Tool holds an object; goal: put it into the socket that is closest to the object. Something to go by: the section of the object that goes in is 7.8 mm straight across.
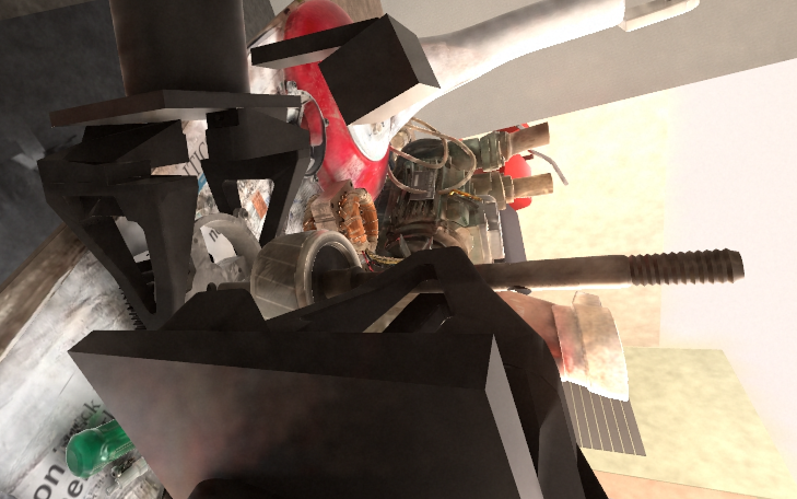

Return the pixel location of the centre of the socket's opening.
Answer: x=211, y=289
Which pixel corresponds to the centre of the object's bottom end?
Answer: x=223, y=290
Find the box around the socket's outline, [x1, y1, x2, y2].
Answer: [206, 282, 216, 297]
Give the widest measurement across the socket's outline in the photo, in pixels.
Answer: 15
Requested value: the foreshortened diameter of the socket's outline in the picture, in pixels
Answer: 10
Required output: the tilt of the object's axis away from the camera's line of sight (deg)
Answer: 41
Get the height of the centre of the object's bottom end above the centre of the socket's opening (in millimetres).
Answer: 11.0
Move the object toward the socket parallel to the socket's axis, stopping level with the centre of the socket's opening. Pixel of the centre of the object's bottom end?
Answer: x=207, y=291
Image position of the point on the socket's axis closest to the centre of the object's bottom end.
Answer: x=227, y=288
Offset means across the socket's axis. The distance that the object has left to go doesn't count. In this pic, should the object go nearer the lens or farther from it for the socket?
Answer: Farther
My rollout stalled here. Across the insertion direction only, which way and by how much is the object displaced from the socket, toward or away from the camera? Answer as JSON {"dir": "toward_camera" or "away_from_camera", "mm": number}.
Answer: {"dir": "toward_camera", "mm": 3.7}
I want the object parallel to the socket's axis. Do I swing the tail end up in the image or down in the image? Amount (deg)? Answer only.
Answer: 0°
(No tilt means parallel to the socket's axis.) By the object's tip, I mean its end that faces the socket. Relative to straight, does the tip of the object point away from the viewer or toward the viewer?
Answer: away
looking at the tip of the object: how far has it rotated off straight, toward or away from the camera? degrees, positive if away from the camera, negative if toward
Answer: +9°
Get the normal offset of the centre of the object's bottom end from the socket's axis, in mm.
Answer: 3.8
